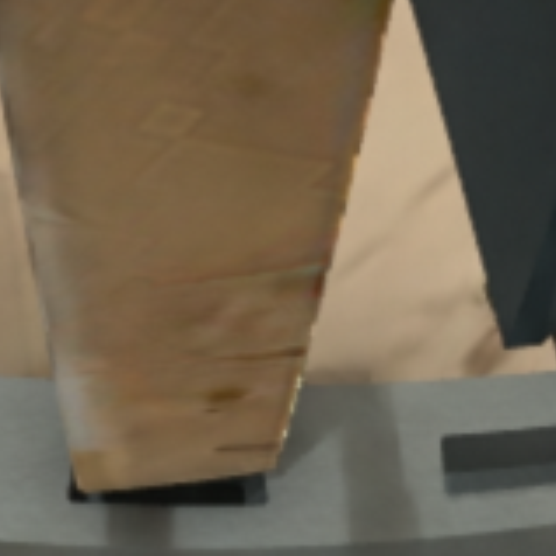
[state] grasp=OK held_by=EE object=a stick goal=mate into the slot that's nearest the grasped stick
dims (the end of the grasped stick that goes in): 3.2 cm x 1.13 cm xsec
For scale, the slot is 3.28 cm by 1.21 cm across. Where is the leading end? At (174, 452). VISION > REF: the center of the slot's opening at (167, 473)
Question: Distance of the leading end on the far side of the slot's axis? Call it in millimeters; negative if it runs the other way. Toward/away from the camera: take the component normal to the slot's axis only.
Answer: 2
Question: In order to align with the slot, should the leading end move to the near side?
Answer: Yes
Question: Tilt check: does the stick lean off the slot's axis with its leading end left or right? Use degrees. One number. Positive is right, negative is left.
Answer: 4
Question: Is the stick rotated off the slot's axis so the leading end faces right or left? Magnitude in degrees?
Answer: 4° right
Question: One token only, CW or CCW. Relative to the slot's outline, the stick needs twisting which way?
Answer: CW
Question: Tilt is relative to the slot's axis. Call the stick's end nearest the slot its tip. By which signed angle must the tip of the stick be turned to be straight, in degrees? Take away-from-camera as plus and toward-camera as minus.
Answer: -8°
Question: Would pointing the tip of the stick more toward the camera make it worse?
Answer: No
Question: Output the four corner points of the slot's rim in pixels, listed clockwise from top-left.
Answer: (68, 439), (262, 443), (268, 505), (66, 502)
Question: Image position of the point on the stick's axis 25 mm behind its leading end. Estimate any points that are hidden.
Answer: (175, 402)
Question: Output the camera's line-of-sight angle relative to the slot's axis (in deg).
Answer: 24
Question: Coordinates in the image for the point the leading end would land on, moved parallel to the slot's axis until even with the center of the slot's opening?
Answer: (171, 465)
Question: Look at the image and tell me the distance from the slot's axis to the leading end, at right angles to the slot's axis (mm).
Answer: 2
